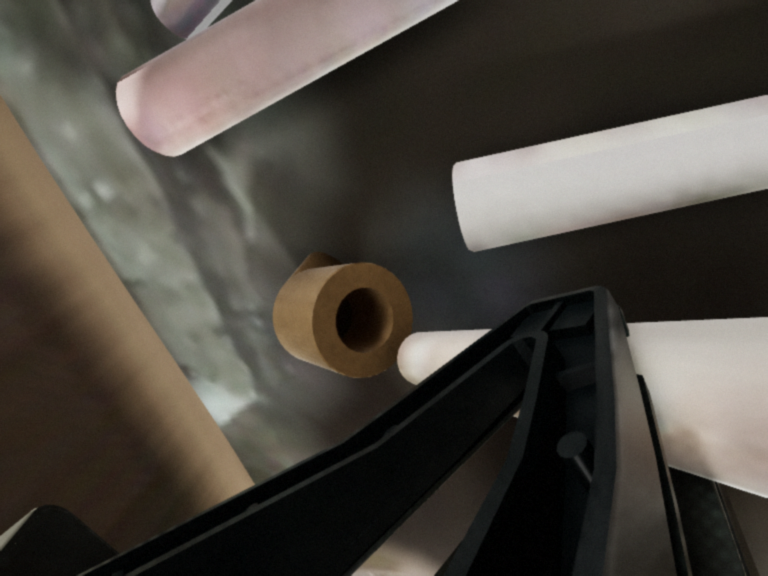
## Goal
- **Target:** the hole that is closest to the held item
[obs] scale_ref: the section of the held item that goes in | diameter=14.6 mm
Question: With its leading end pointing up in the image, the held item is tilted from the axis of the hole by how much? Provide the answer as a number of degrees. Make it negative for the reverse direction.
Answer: -3
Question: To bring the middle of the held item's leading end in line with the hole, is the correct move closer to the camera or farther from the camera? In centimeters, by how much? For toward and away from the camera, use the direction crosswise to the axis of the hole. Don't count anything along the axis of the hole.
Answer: closer, 1.2 cm
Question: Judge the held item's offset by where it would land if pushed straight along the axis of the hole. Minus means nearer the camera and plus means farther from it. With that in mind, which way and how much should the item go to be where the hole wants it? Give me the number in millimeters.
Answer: -12 mm
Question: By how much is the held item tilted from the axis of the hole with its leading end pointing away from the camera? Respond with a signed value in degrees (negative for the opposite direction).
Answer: 7
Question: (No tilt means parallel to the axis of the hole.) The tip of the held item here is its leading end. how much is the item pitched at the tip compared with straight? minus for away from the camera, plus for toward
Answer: -7°
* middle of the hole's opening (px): (365, 320)
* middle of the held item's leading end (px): (419, 358)
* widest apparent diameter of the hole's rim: 66 px
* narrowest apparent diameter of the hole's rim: 58 px
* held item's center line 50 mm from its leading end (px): (577, 379)
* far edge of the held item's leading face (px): (441, 361)
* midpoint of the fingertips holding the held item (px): (598, 367)
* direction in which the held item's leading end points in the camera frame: [-0.41, 0.08, 0.91]
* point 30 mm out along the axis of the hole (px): (435, 327)
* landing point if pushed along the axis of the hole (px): (398, 353)
